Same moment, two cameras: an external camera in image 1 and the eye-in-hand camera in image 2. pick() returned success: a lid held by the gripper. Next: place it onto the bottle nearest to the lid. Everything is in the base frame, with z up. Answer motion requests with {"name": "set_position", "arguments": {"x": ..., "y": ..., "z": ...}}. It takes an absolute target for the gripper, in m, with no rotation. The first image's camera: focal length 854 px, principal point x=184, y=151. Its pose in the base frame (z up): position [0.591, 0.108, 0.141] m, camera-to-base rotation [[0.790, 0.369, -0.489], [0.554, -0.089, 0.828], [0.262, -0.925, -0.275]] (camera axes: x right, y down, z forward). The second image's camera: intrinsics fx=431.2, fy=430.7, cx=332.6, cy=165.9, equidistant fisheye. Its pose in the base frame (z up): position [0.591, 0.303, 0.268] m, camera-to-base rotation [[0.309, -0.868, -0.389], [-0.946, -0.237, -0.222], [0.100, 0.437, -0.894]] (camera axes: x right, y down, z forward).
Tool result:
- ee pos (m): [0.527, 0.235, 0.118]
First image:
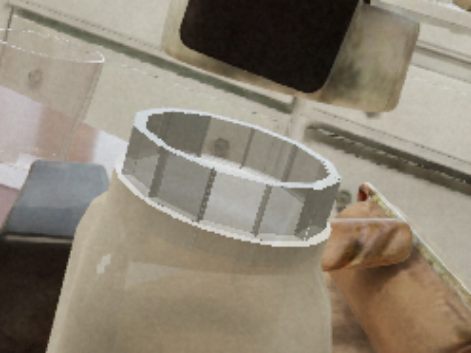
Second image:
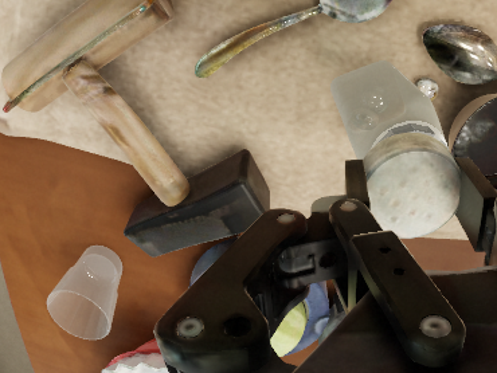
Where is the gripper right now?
[0.527, 0.235, 0.118]
